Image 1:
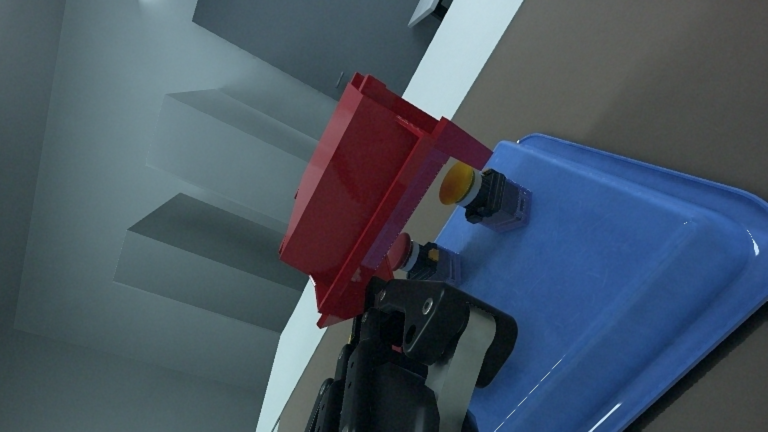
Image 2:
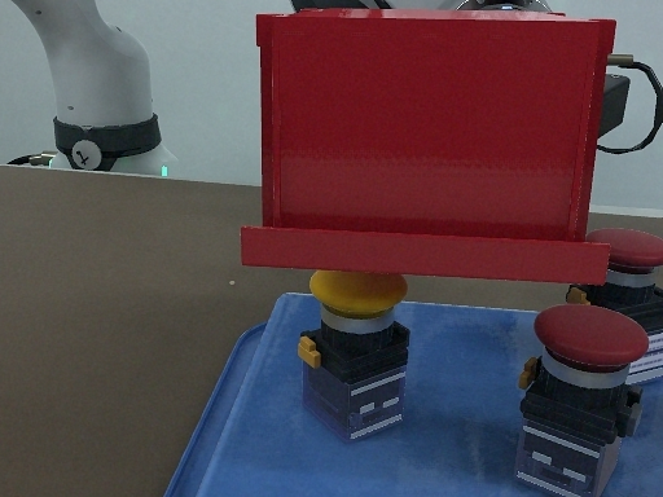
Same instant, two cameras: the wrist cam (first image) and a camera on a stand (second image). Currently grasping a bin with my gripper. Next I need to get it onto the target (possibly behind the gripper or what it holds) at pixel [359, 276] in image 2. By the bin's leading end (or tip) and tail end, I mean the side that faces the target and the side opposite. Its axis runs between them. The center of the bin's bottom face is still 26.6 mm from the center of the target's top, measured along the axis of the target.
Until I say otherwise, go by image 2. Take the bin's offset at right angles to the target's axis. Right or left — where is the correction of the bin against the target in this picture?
Left

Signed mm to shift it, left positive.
23 mm

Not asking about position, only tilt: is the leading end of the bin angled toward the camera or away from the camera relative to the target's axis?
toward

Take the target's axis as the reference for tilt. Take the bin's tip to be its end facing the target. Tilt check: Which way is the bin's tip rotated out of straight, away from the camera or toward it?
The tip is rotated 2.8° toward the camera.

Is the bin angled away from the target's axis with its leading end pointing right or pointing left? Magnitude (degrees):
right, 1.3°

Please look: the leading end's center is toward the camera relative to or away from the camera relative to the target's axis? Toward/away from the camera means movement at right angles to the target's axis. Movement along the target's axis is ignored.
away

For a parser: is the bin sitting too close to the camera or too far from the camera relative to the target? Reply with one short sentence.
It is too far from the camera.

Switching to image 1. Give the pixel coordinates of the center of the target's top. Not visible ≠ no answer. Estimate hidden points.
(451, 180)

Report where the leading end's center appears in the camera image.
(410, 193)

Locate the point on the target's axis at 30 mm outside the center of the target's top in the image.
(419, 163)

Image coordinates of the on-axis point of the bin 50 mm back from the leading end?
(353, 164)

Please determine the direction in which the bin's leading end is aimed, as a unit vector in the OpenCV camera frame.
[0.86, 0.40, 0.33]

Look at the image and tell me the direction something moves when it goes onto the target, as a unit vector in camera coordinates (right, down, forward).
[0.87, 0.40, 0.27]

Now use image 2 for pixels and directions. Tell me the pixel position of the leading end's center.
(420, 212)

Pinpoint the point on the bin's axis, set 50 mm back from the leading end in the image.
(427, 84)

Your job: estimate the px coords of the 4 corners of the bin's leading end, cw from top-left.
(308, 167), (537, 176), (605, 286), (241, 266)

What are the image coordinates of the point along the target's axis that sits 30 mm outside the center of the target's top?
(362, 206)

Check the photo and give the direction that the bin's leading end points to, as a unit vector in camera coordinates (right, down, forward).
[-0.01, 0.95, 0.33]

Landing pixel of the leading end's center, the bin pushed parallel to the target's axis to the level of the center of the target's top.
(415, 273)

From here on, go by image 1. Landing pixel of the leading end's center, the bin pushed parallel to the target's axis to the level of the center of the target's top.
(438, 207)

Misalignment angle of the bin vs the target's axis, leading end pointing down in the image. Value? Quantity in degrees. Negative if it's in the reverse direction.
0.9

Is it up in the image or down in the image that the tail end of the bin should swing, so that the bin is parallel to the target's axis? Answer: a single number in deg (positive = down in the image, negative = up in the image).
0.9
